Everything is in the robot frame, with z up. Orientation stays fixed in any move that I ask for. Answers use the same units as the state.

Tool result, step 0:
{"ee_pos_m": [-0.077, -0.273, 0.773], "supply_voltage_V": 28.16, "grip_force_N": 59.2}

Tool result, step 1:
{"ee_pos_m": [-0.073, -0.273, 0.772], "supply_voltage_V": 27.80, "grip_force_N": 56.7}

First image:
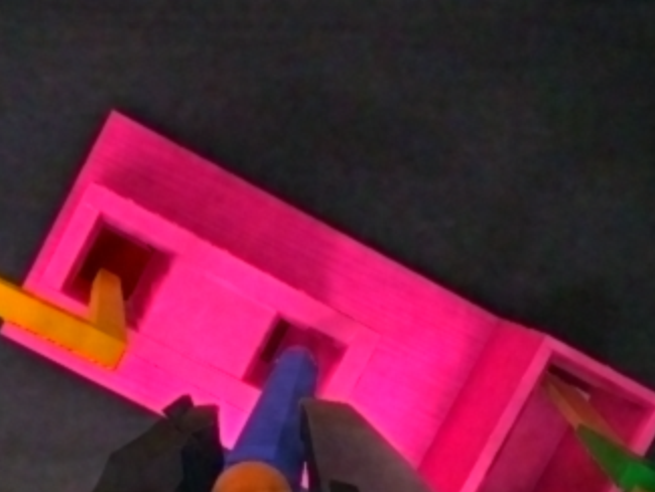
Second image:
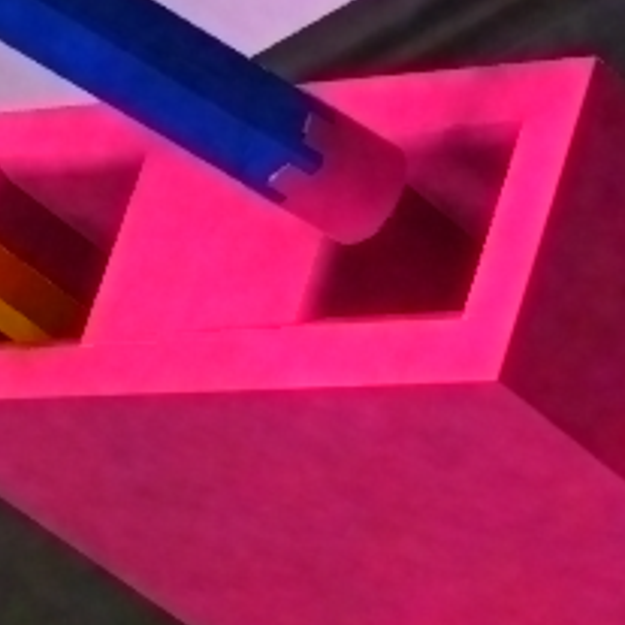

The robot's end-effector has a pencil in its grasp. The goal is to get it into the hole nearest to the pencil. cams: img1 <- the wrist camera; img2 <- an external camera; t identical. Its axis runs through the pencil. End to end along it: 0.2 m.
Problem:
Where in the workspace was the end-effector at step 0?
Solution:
[-0.077, -0.273, 0.773]

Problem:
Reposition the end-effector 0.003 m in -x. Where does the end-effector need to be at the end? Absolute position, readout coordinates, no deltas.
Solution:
[-0.076, -0.273, 0.772]

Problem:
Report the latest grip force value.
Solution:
56.7 N
